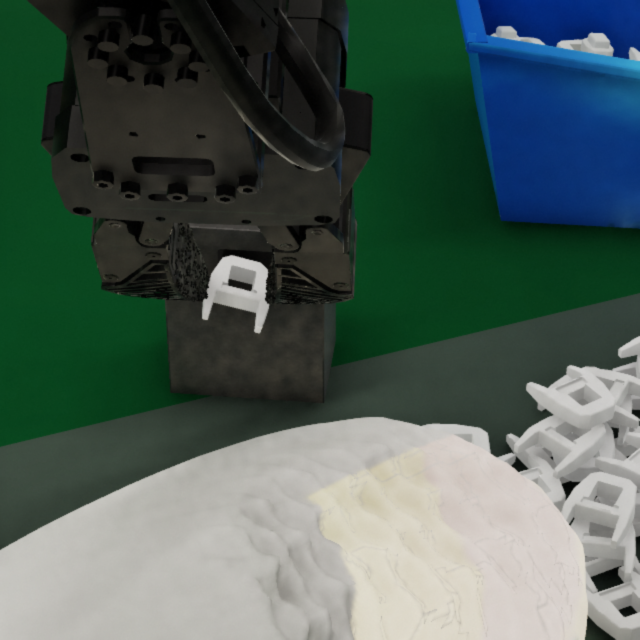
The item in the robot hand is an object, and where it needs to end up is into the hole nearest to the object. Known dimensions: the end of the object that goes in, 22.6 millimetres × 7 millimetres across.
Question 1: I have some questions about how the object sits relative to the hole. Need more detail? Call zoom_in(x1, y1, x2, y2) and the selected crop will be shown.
zoom_in(170, 220, 300, 350)
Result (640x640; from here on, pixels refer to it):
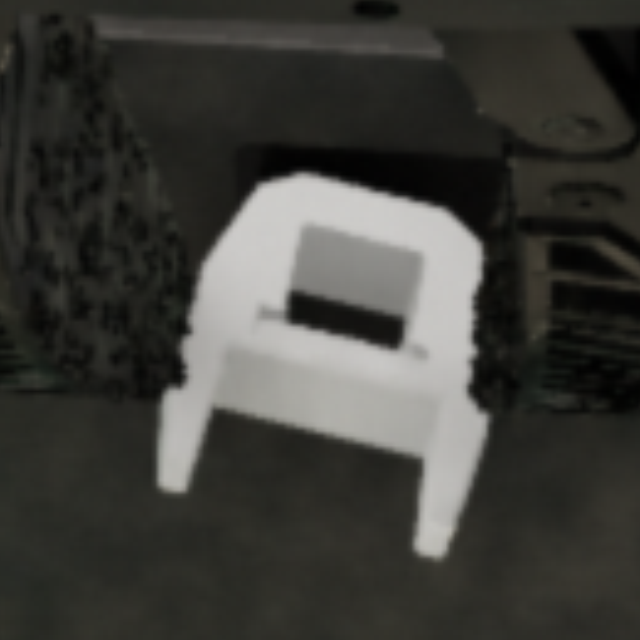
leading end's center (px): (366, 220)
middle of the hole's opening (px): (403, 206)
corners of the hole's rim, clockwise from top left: (233, 141), (571, 162), (572, 271), (237, 250)
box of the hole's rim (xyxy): [233, 141, 572, 271]
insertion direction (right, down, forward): [0.11, -0.57, 0.81]
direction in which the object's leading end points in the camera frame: [0.11, -0.67, 0.73]
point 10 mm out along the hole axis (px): (384, 281)
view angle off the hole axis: 34°
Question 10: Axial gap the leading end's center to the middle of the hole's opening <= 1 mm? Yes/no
no
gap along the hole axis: 7.8 mm
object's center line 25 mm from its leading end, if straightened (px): (315, 412)
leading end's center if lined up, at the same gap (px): (388, 264)
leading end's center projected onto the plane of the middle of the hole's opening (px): (382, 162)
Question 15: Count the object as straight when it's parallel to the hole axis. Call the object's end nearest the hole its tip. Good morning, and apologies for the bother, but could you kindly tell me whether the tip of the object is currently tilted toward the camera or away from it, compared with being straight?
Toward
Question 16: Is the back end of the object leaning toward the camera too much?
No
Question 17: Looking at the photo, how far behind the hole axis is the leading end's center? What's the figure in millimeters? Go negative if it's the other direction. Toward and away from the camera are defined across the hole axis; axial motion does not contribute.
-3.4
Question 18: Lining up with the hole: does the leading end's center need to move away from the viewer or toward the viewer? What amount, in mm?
away, 3.4 mm
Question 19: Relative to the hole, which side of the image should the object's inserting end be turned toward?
Right
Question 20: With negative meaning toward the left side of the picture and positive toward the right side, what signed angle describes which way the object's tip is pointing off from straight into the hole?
-2°
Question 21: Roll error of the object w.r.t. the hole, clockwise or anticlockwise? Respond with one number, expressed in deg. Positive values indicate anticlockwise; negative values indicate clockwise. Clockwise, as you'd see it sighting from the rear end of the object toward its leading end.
-15
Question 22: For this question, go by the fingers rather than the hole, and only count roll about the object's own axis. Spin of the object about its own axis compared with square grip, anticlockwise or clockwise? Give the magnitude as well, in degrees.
clockwise, 14°
